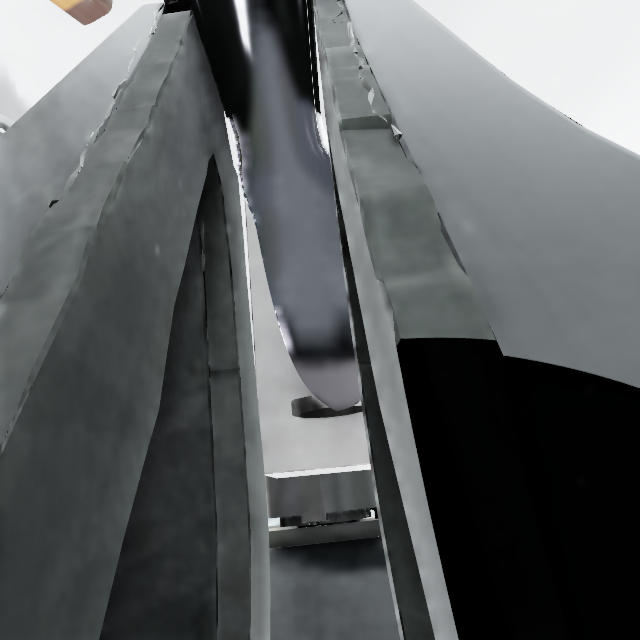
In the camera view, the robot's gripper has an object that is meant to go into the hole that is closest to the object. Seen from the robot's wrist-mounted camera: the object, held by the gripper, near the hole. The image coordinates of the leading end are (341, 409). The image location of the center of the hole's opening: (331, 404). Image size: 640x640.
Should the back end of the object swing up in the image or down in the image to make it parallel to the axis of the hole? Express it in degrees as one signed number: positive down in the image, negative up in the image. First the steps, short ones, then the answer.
Leading end at (341, 409)
50 mm back along its center line: (331, 339)
If it were straight, that would be at (334, 373)
The difference has a component of 34.3 px up in the image
At about 5.15 px/mm, that's 34.3 / 5.15 = 6.7 mm
Its back end leans asin(6.7 / 50) = 8° that way, so its leading end points down in the image
=> +8
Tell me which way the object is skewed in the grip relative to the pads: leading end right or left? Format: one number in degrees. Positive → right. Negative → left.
0
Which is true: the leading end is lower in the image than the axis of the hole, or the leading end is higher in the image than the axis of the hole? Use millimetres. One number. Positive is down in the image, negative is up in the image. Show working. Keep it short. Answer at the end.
Leading end at (341, 409), hole at (331, 404)
Gap along the axis ≈ 0.2 mm
Pushed straight in, it lands at (341, 409)
Its miss has a component of 4.5 px down in the image
Scale that way ≈ 3.79 px/mm
Offset = 4.5 / 3.79 = 1.2 mm
=> +1.2
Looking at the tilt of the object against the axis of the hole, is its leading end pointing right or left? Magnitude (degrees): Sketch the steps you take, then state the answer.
Leading end at (341, 409)
50 mm back along its center line: (331, 339)
If it were straight, that would be at (334, 373)
The difference has a component of 3.2 px left
At about 5.26 px/mm, that's 3.2 / 5.26 = 0.6 mm
Its back end leans asin(0.6 / 50) = 1° that way, so its leading end points right
=> Right, 1°
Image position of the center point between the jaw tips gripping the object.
(264, 48)
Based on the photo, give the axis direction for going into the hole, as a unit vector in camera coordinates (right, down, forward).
[0.06, 0.27, 0.96]
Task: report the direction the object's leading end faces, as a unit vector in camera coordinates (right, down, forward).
[0.07, 0.39, 0.92]
